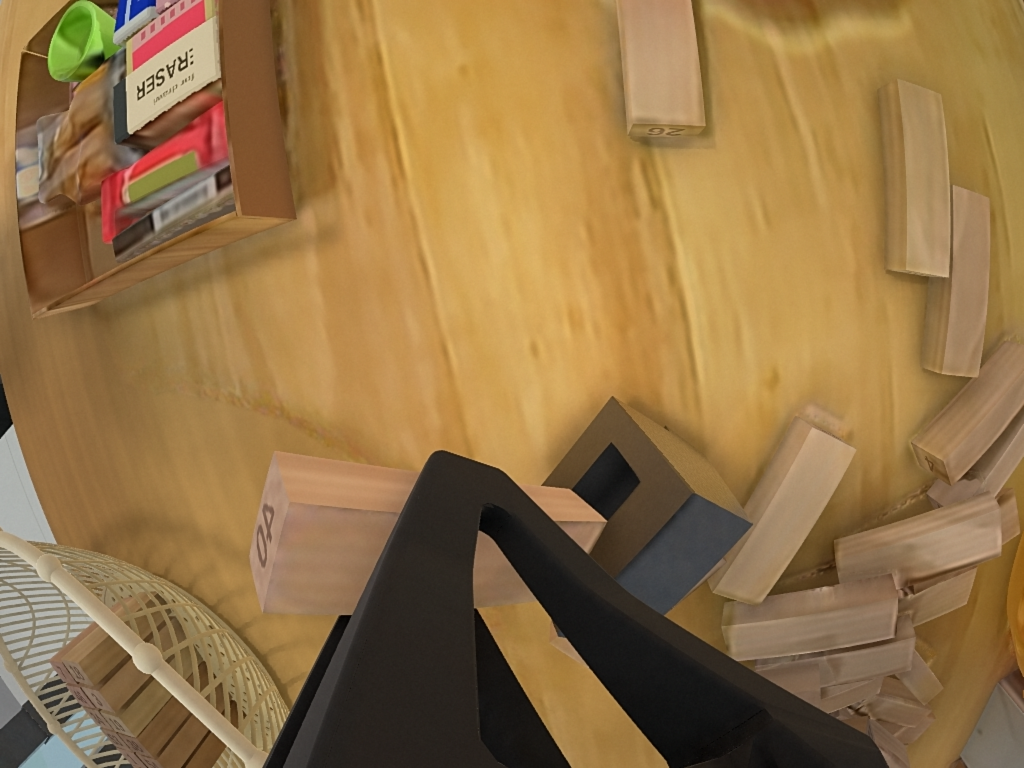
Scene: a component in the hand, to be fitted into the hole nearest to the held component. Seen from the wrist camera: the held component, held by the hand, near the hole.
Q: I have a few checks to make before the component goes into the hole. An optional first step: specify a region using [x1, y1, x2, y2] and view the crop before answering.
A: [190, 238, 720, 768]
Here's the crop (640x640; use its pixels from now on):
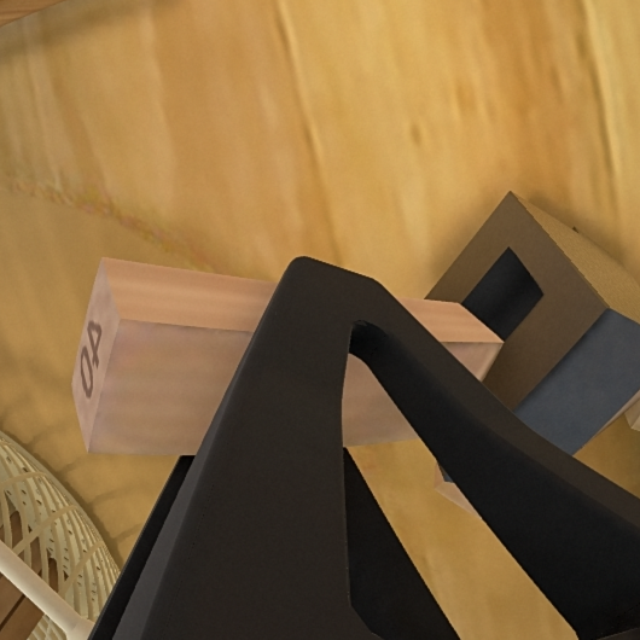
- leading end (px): [455, 368]
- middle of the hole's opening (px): [487, 314]
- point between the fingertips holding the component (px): [297, 327]
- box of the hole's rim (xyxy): [437, 244, 545, 387]
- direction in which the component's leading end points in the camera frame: [0.74, 0.21, 0.64]
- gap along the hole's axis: 9.8 mm
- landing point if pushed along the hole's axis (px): [491, 381]
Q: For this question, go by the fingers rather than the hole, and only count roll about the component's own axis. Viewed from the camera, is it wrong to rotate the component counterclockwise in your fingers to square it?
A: Yes
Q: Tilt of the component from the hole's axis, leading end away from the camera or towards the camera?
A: away
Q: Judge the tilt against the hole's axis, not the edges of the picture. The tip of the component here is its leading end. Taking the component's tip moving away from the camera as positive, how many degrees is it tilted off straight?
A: 13°
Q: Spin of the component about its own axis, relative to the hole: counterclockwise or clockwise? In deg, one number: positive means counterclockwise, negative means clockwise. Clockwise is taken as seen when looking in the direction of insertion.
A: 10
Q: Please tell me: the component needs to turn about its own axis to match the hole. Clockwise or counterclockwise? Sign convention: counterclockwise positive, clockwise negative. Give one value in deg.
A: -10
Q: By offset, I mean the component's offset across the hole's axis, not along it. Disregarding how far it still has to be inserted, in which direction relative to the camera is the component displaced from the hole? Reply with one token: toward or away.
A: toward
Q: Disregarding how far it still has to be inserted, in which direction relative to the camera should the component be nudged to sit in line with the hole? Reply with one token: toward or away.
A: away
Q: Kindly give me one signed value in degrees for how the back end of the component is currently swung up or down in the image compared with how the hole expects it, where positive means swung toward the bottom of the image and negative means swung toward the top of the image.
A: +13°
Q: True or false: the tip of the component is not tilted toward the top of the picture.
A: False
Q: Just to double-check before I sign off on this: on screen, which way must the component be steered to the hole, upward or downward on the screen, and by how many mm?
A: Upward, 12.3 mm
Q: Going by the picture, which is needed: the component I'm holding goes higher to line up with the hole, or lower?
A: higher
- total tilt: 18°
